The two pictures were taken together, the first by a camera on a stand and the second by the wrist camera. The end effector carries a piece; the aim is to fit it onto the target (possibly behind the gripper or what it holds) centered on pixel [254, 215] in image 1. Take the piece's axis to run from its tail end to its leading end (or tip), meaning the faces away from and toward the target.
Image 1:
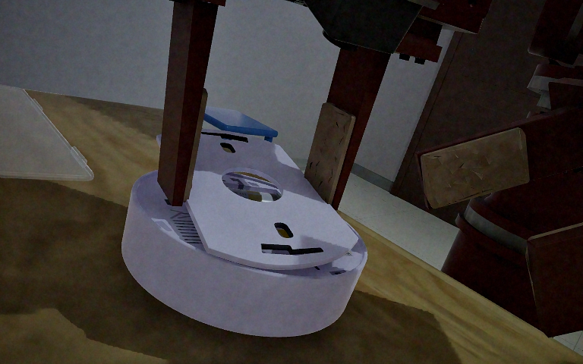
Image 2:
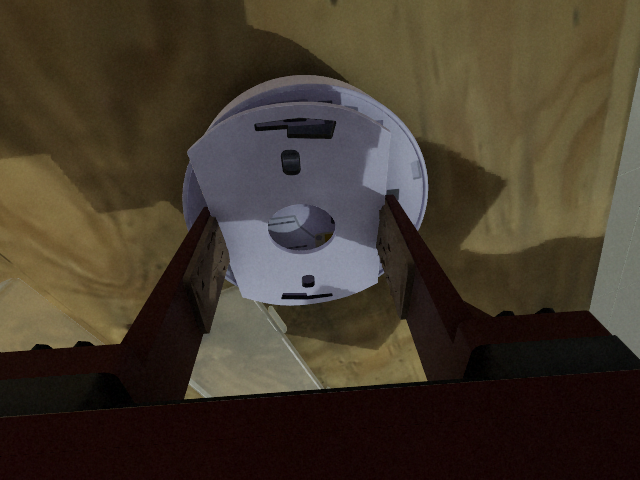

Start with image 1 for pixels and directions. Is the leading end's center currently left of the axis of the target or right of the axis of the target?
Left
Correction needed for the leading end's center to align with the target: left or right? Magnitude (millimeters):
4.6 mm right
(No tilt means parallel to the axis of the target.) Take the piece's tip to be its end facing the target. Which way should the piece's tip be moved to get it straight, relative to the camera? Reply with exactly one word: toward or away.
toward
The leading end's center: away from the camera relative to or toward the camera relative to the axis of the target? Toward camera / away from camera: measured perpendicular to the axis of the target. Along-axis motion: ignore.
Toward
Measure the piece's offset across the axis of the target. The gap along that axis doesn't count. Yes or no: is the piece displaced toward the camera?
Yes
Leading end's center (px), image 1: (250, 189)
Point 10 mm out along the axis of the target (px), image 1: (261, 193)
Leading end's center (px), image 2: (300, 227)
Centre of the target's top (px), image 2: (310, 213)
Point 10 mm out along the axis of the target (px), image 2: (313, 226)
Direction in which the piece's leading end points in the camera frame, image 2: [-0.06, -0.71, 0.71]
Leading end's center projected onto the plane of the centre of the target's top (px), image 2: (298, 212)
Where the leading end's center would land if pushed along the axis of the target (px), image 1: (242, 213)
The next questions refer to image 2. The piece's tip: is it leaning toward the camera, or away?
toward
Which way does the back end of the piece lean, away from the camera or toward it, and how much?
Away from the camera, 9.5 degrees.
